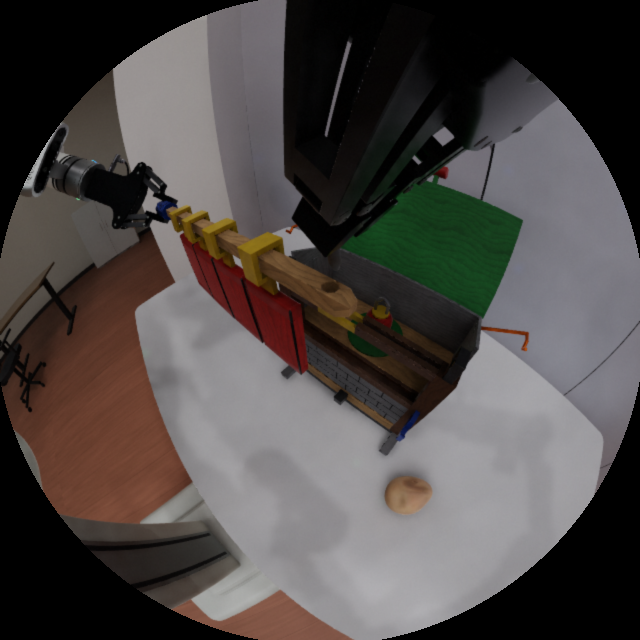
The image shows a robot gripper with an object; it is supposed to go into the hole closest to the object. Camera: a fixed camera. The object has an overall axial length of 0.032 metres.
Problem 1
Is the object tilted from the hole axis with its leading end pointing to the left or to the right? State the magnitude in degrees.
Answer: 8° right
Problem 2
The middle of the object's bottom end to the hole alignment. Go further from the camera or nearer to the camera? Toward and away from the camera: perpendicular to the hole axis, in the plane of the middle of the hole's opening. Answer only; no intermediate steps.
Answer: nearer
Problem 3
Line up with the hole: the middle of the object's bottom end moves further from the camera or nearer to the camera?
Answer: nearer
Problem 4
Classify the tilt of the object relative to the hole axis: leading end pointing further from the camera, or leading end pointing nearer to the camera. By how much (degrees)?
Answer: 3° nearer
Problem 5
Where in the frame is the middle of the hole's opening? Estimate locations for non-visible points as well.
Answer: [330, 286]
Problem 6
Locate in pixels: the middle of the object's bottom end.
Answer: [336, 269]
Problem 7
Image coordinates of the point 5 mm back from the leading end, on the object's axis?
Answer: [334, 259]
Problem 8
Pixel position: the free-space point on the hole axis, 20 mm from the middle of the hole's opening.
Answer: [329, 238]
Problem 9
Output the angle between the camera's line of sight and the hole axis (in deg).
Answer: 51
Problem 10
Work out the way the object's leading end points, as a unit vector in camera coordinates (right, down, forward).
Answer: [0.17, 0.71, 0.69]
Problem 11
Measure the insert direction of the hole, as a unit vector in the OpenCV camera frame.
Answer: [0.03, 0.67, 0.74]
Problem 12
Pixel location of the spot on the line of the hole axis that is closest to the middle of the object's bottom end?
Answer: [330, 284]
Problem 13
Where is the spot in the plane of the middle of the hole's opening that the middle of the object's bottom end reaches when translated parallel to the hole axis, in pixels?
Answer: [336, 272]
